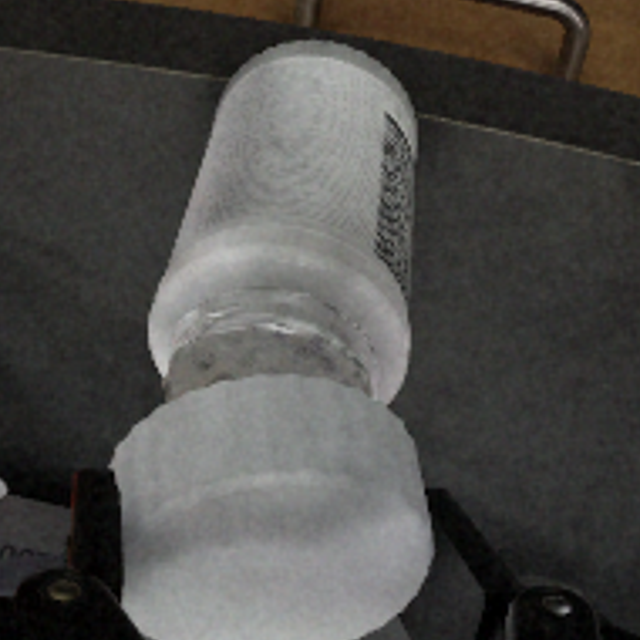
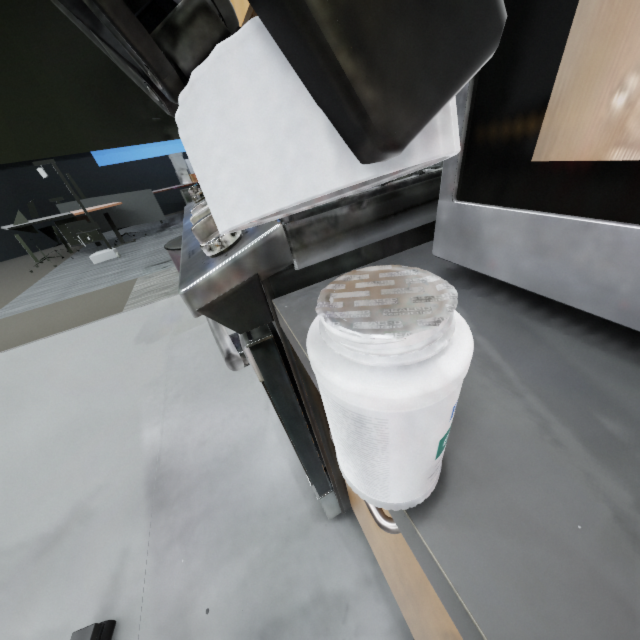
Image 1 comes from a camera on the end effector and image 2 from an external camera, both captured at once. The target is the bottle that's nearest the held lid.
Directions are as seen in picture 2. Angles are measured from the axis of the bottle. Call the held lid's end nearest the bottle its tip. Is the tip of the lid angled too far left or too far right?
Too far right

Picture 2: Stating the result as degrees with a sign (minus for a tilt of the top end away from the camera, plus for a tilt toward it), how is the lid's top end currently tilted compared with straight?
-11°

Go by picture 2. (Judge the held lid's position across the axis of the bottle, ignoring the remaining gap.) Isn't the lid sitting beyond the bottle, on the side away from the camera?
No

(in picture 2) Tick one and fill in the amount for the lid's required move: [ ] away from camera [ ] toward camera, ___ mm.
Away from camera, 4.3 mm

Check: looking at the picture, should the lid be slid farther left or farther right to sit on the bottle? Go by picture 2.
Farther right
